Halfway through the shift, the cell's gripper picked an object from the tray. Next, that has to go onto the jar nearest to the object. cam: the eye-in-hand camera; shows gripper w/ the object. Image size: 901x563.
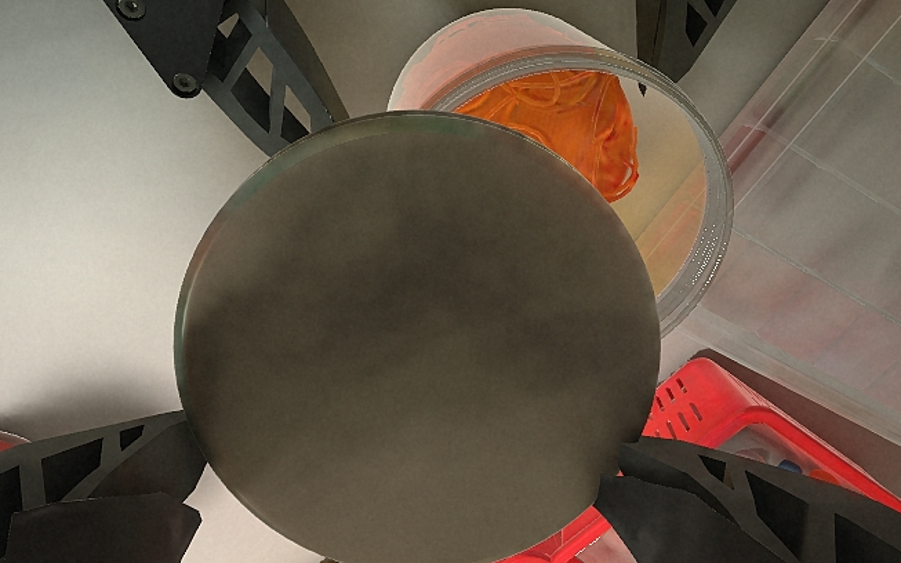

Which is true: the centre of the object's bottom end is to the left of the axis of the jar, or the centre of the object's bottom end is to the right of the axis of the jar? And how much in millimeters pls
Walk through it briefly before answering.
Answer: Leading end at (413, 347), jar at (553, 243)
Gap along the axis ≈ 38.2 mm
Pushed straight on, it lands at (411, 252)
Its miss has a component of 139.5 px left
Scale that way ≈ 4.35 px/mm
Offset = 139.5 / 4.35 = 32.1 mm
=> 32.1 mm left

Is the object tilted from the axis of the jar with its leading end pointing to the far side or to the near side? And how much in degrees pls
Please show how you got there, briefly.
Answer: Leading end at (413, 347)
10 mm back along its center line: (414, 368)
If it were straight, that would be at (414, 382)
The difference has a component of 11.8 px to the near side
At about 4.91 px/mm, that's 11.8 / 4.91 = 2.4 mm
Its rear end leans asin(2.4 / 10) = 14° that way, so its leading end points to the far side
=> 14 deg to the far side

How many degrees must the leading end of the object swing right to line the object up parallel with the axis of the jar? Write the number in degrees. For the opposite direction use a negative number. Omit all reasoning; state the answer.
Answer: 4
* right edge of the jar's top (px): (737, 199)
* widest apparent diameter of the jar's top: 365 px
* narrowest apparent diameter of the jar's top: 310 px
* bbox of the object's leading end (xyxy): [184, 110, 647, 546]
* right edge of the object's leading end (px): (644, 290)
